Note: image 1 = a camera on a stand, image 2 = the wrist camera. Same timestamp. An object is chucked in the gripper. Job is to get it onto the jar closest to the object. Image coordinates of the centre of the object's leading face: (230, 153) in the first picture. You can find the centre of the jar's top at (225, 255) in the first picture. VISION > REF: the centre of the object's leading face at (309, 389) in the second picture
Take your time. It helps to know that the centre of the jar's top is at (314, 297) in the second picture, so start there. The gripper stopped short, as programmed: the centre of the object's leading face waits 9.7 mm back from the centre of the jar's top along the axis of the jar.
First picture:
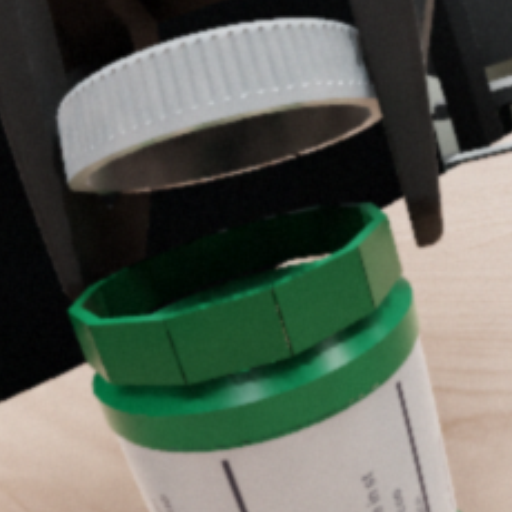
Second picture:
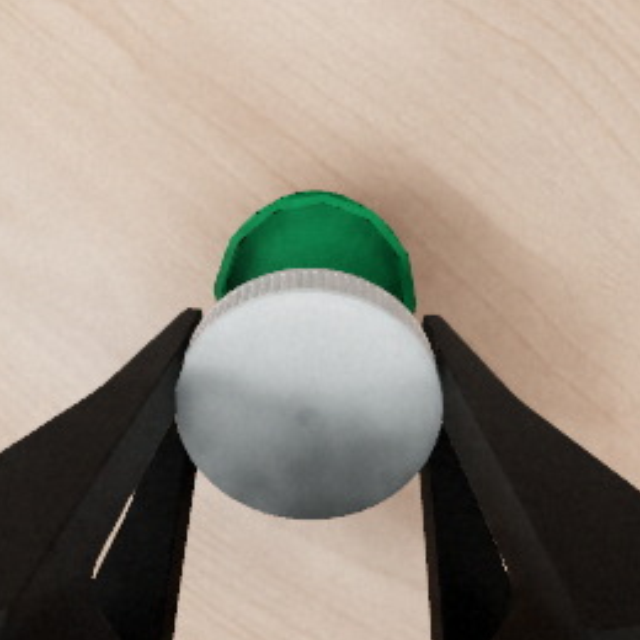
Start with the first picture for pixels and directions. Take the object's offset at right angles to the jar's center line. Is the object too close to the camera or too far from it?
Too far
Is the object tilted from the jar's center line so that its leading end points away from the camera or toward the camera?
Toward
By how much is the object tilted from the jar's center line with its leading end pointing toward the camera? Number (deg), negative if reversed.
12
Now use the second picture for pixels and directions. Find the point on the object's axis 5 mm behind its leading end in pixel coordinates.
(308, 404)
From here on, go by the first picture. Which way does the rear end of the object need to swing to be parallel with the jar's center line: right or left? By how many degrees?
Left, 4°
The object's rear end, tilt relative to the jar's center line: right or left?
Right
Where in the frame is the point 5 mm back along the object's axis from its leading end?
(221, 115)
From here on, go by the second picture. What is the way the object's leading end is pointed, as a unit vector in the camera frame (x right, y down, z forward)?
[0.03, -0.30, 0.95]
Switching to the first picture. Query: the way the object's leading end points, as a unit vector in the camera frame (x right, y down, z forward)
[0.23, 0.96, -0.18]
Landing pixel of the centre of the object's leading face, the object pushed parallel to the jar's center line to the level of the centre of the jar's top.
(253, 225)
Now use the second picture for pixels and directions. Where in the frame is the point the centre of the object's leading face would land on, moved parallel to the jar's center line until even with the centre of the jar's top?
(309, 373)
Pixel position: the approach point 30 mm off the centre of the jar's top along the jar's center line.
(316, 332)
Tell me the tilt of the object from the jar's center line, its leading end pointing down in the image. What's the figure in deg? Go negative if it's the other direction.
-13
